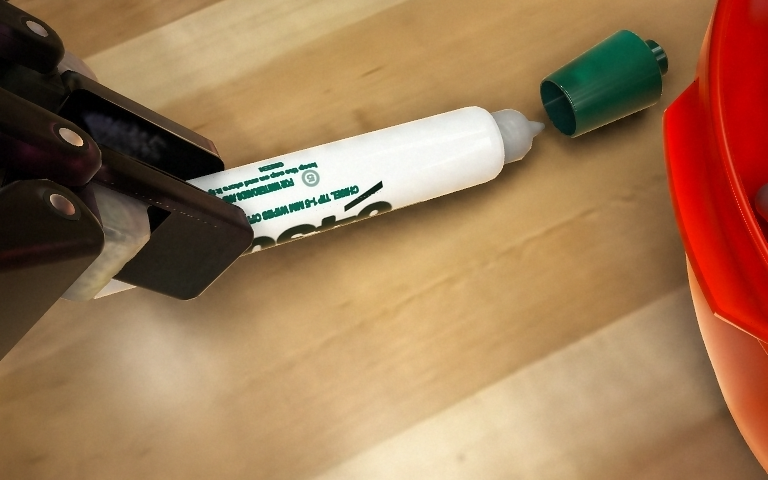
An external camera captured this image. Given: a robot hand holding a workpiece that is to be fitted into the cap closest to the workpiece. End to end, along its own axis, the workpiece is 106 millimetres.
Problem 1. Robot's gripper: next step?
Swing the workpiece's tail end 10.4° toward the bottom of the picture and 8.3° further from the camera, pivoting on its leading end. Shift the workpiece 2.0 mm toward the top of the picture and 1.4 mm nearer to the camera. Then slide it straight in.
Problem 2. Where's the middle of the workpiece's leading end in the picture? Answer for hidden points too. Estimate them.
(543, 125)
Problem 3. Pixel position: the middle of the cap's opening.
(558, 108)
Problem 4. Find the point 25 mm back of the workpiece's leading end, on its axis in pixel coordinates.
(447, 152)
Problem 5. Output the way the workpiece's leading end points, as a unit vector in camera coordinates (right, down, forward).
[0.91, -0.28, 0.31]
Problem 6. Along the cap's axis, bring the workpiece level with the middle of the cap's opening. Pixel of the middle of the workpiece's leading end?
(559, 117)
